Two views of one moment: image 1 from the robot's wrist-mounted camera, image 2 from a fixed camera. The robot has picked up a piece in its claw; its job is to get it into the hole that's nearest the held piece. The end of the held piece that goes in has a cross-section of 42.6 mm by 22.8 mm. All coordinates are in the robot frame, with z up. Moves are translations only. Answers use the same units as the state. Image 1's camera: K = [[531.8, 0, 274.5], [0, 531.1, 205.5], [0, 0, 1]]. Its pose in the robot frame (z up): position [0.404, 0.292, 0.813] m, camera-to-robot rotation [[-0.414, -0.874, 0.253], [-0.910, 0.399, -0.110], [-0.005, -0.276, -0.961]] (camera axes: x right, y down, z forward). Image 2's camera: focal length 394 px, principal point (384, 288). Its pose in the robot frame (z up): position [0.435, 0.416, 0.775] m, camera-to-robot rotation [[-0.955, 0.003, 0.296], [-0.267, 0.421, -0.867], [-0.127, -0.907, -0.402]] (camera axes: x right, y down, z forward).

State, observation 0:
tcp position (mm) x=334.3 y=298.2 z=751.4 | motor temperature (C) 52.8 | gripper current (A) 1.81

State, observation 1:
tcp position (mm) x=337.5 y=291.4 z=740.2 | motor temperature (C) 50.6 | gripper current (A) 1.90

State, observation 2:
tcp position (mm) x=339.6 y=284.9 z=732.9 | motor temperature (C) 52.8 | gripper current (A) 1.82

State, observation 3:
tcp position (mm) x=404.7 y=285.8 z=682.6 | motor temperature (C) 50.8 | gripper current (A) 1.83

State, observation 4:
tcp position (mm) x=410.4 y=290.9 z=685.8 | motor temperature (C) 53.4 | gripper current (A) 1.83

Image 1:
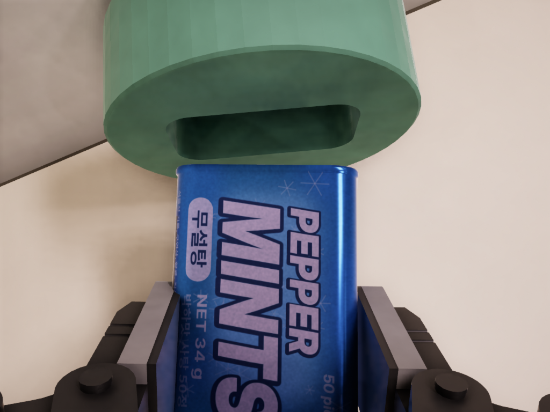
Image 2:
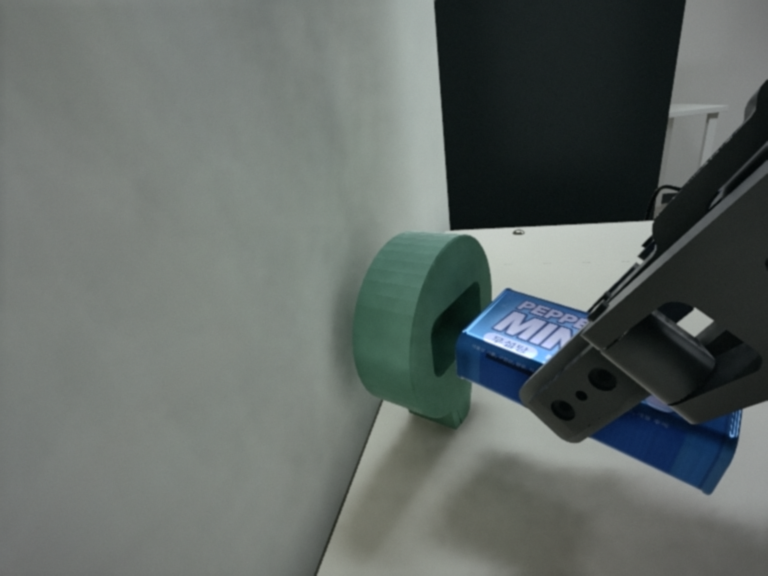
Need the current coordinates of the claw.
x=410.4 y=290.9 z=685.8

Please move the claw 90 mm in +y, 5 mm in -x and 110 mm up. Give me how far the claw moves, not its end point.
x=-5.0 y=90.0 z=110.0

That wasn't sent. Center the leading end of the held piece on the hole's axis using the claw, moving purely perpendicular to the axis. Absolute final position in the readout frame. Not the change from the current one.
x=410.5 y=291.1 z=685.3
